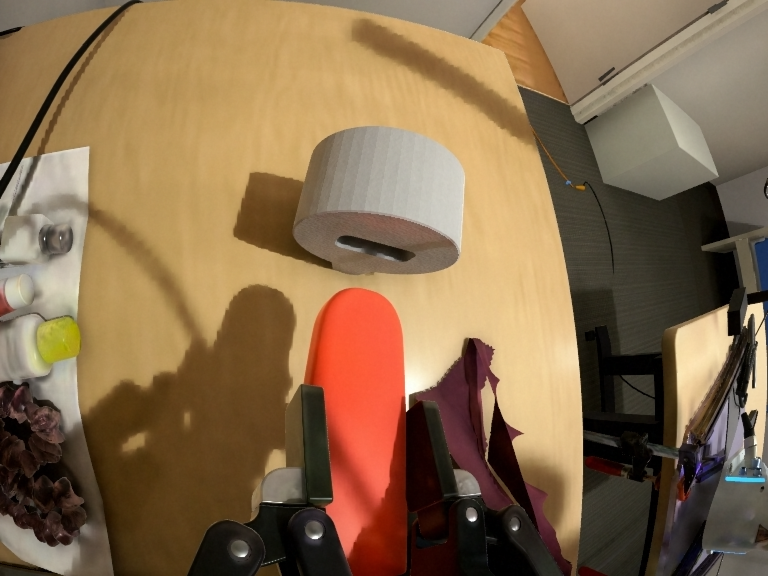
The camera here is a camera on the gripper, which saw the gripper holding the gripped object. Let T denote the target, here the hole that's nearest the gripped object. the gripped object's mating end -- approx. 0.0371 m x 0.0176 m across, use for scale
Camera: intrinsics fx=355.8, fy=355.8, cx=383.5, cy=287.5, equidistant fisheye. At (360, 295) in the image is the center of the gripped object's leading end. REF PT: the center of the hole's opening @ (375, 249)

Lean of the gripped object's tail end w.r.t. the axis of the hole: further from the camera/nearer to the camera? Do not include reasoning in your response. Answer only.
nearer
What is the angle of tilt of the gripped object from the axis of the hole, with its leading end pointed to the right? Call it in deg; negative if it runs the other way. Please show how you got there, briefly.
Leading end at (360, 295)
50 mm back along its center line: (353, 417)
If it were straight, that would be at (343, 416)
The difference has a component of 10.5 px to the right
At about 2.61 px/mm, that's 10.5 / 2.61 = 4.0 mm
Its tail end leans asin(4.0 / 50) = 5° that way, so its leading end points to the left
Answer: -5
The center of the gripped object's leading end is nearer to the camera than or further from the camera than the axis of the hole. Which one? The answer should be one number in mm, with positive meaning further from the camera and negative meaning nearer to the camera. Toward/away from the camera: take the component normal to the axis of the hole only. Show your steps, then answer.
Leading end at (360, 295), hole at (375, 249)
Gap along the axis ≈ 26.8 mm
Pushed straight in, it lands at (370, 235)
Its miss has a component of 13.3 px nearer to the camera
Scale that way ≈ 0.77 px/mm
Offset = 13.3 / 0.77 = 17.3 mm
Answer: -17.3
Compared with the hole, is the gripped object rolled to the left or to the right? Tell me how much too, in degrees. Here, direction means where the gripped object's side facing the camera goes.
right, 6 deg
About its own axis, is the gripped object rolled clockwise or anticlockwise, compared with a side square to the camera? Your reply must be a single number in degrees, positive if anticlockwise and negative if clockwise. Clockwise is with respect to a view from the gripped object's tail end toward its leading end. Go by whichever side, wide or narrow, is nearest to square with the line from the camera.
-24
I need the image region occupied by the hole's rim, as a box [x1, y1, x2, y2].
[334, 235, 415, 261]
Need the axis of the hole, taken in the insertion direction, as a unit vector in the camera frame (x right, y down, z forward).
[0.13, -0.96, 0.23]
